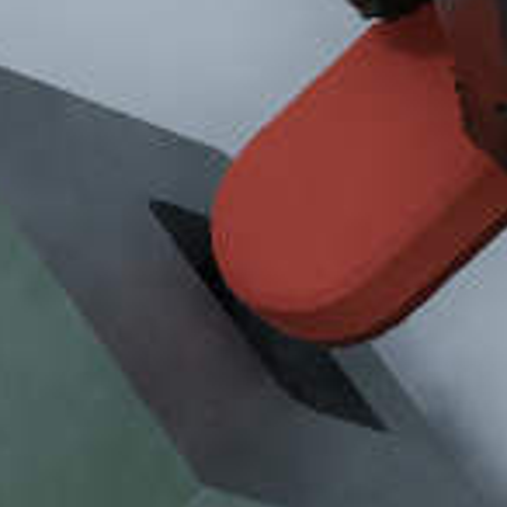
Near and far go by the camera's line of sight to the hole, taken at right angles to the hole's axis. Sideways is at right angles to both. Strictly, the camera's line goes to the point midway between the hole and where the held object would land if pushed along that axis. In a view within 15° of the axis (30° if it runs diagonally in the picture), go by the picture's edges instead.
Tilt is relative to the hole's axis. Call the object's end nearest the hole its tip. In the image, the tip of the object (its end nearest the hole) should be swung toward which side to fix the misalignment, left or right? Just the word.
right

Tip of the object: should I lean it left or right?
Right.

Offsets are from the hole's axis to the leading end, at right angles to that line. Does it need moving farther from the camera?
Yes.

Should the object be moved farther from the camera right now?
Yes

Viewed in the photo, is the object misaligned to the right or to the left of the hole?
Left

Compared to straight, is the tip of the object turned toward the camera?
Yes

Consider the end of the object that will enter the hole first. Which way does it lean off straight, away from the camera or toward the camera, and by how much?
Toward the camera, 10.4°

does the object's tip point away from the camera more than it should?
no
